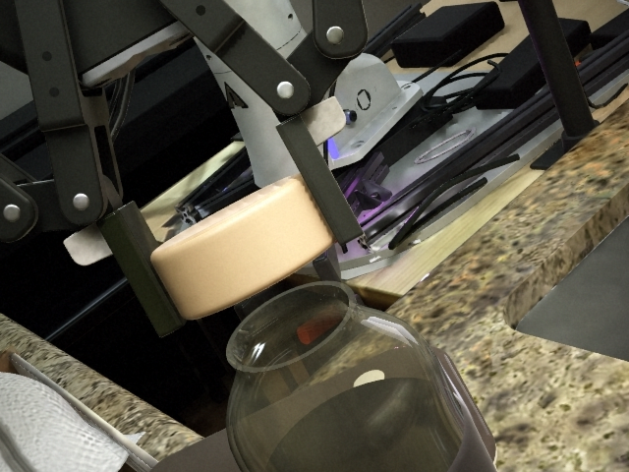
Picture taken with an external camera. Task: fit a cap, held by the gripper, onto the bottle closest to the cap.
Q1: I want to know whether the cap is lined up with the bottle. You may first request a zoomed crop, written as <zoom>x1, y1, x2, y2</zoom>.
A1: <zoom>160, 150, 410, 400</zoom>
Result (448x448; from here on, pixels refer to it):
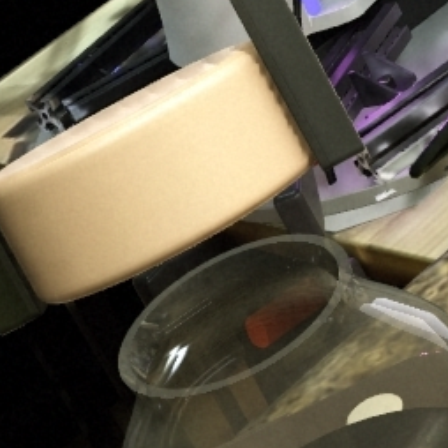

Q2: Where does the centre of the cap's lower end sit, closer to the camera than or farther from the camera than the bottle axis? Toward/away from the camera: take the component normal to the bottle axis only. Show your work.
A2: Lower end at [183, 227], bottle at [232, 311]
Gap along the axis ≈ 15.9 mm
Pushed straight on, it lands at [226, 306]
Its miss has a component of 7.5 px farther from the camera
Scale that way ≈ 2.89 px/mm
Offset = 7.5 / 2.89 = 2.6 mm
=> farther

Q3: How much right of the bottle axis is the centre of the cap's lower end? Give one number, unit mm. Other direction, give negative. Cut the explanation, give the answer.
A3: -0.4

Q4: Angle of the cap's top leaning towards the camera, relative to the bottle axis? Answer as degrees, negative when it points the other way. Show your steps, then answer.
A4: If it were straight, the cap would be seen about 65° from end-on
It's seen about 82° from end-on
Its top leans 82 - 65 = 17° farther from the camera, so its lower end points closer to the camera
=> -17
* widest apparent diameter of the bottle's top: 258 px
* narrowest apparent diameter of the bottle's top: 120 px
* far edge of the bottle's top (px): [204, 261]
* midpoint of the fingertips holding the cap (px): [196, 251]
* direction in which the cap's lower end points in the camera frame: [0.47, 0.87, 0.12]
